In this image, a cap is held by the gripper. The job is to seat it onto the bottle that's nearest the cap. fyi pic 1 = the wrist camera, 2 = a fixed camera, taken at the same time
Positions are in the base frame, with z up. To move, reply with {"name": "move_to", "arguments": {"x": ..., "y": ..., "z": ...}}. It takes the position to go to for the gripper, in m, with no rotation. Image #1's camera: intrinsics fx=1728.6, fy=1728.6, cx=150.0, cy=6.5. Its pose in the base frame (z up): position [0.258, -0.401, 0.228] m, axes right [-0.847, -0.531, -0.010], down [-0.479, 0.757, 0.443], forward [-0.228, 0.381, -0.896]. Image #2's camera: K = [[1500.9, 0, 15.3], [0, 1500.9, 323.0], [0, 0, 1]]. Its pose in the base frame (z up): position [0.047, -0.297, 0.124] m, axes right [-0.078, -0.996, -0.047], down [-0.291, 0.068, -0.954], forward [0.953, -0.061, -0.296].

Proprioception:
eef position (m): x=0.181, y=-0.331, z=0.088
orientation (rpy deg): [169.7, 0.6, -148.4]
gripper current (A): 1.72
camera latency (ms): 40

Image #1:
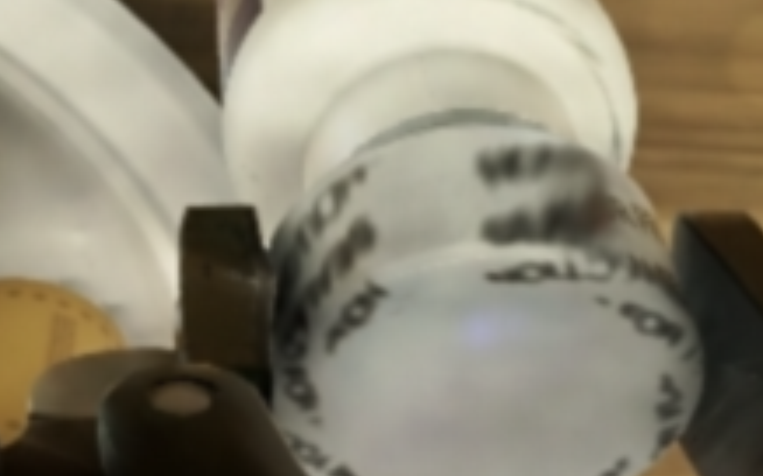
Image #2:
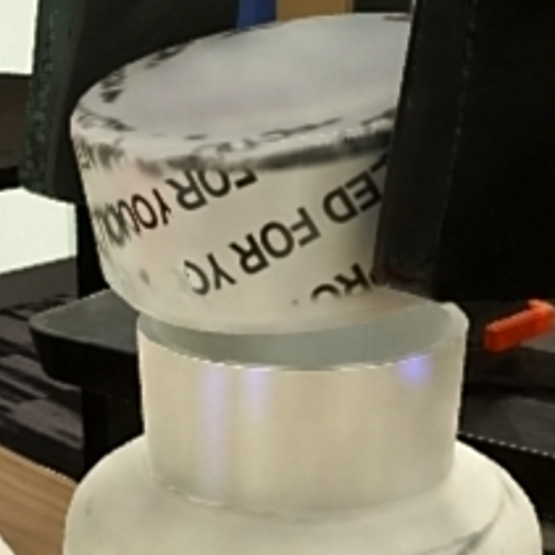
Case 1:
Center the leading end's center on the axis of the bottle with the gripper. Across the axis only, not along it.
{"name": "move_to", "arguments": {"x": 0.179, "y": -0.330, "z": 0.088}}
